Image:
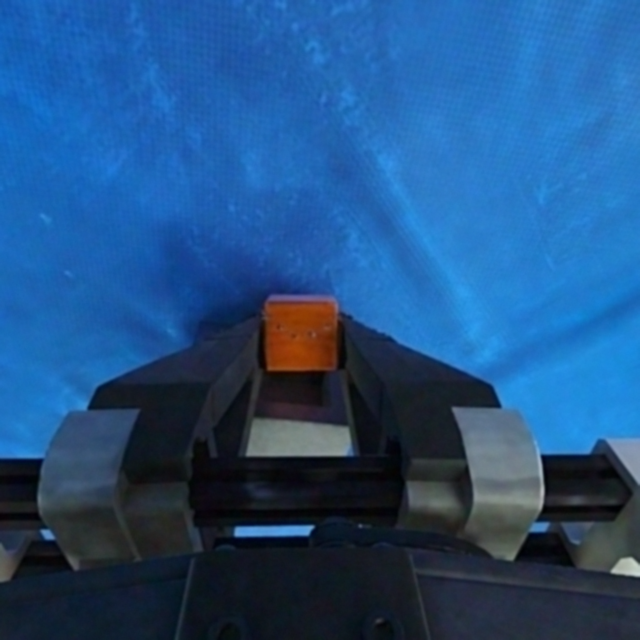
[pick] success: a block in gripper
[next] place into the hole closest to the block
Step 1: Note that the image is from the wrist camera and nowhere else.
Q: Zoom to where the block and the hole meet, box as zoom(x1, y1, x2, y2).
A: zoom(210, 220, 410, 420)
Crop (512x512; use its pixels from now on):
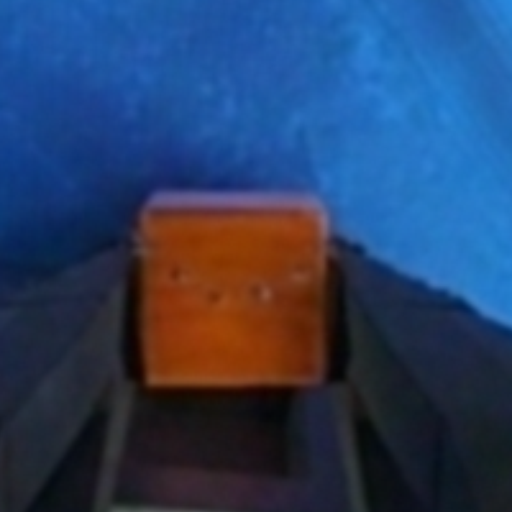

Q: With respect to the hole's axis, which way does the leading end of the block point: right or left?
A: right

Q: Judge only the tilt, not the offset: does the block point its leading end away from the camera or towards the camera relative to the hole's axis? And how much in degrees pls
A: towards, 25°

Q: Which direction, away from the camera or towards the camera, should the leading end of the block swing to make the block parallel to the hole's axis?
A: away

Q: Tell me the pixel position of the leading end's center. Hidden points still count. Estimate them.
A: (233, 363)

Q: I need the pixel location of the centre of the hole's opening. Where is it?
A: (222, 409)

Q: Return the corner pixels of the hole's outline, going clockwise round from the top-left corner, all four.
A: (141, 344), (302, 363), (312, 481), (129, 462)

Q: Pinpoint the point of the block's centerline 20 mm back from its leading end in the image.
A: (233, 231)

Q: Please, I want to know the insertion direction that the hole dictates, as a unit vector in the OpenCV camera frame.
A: [-0.18, 0.81, 0.55]

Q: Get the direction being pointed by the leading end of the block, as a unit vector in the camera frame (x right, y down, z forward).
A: [-0.01, 0.99, 0.15]

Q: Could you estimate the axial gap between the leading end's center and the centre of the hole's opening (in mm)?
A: 9 mm

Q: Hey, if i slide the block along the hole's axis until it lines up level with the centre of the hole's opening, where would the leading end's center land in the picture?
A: (223, 409)
